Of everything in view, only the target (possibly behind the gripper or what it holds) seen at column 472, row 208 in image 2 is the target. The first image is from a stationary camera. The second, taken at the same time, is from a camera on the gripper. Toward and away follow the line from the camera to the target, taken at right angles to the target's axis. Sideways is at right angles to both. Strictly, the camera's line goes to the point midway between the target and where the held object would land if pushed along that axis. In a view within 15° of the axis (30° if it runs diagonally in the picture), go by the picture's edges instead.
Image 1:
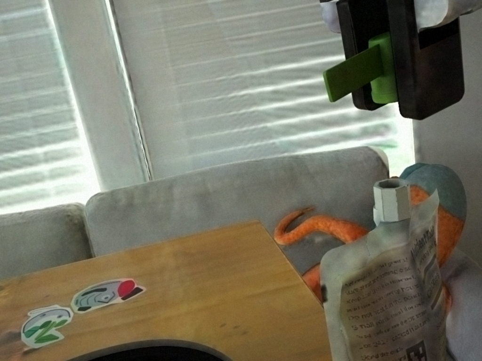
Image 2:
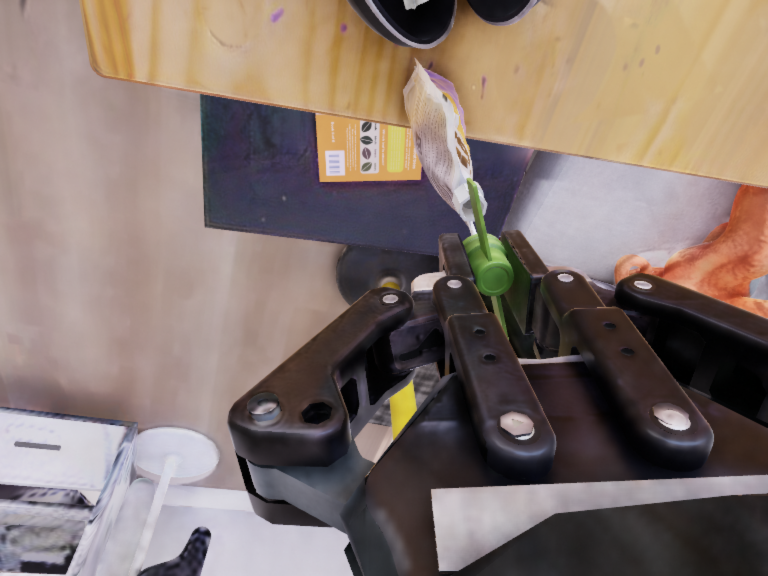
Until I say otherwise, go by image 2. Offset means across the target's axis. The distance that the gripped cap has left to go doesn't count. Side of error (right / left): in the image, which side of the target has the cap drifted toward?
Left
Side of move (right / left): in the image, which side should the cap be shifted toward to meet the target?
Right
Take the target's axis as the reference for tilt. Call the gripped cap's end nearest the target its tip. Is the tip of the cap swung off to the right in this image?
No.
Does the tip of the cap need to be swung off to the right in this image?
Yes.
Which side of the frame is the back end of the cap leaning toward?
Right
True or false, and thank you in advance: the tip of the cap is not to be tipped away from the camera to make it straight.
True
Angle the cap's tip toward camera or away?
toward
